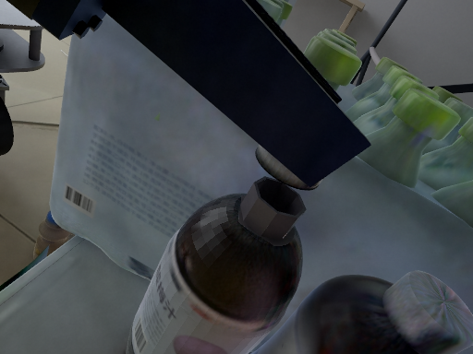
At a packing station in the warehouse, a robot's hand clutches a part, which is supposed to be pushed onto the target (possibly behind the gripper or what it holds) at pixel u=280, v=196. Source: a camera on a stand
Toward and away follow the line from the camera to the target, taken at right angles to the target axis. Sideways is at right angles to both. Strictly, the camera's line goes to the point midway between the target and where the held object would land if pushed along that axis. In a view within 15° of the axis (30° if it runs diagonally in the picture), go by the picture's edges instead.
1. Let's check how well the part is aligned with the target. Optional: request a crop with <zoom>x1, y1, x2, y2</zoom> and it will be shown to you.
<zoom>190, 110, 330, 250</zoom>
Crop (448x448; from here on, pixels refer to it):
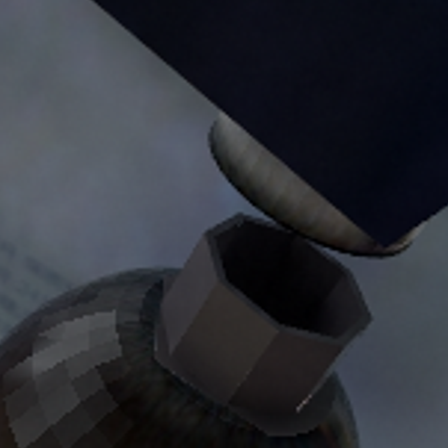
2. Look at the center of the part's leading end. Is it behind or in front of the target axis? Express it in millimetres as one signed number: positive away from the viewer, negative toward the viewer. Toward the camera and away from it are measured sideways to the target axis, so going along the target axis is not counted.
6.0
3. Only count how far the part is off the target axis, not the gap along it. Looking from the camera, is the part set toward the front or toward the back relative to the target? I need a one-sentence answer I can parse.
It is set toward the back.
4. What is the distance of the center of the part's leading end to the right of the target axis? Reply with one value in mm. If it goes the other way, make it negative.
-4.7
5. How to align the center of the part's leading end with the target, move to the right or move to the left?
right
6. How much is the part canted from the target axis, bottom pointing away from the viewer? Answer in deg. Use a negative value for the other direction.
1
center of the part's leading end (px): [312, 179]
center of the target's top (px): [289, 276]
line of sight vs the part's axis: 64°
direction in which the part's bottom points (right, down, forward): [-0.39, 0.75, 0.53]
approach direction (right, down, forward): [-0.41, 0.74, 0.53]
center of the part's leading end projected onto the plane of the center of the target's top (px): [273, 240]
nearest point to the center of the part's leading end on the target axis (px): [331, 214]
